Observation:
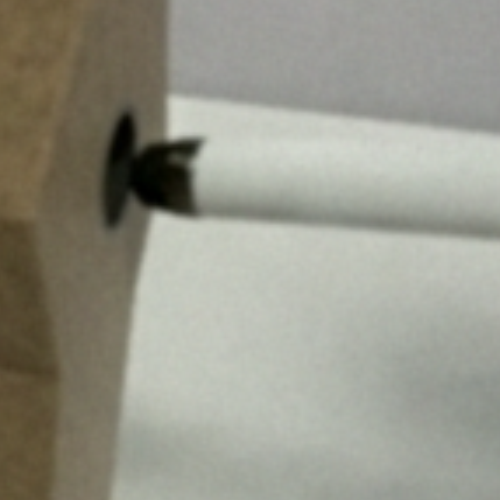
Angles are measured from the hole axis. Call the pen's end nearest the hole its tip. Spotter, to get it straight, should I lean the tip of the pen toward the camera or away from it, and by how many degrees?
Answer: Toward the camera, 13°
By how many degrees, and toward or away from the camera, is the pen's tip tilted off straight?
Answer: 13 degrees, away from the camera.
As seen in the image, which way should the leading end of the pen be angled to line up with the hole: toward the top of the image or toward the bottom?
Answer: top
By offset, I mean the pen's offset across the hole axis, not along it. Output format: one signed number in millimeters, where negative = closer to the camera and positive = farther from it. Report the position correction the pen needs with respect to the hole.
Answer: -4.4
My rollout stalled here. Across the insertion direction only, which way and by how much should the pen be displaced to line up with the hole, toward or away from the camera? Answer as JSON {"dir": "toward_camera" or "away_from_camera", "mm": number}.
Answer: {"dir": "toward_camera", "mm": 4.4}
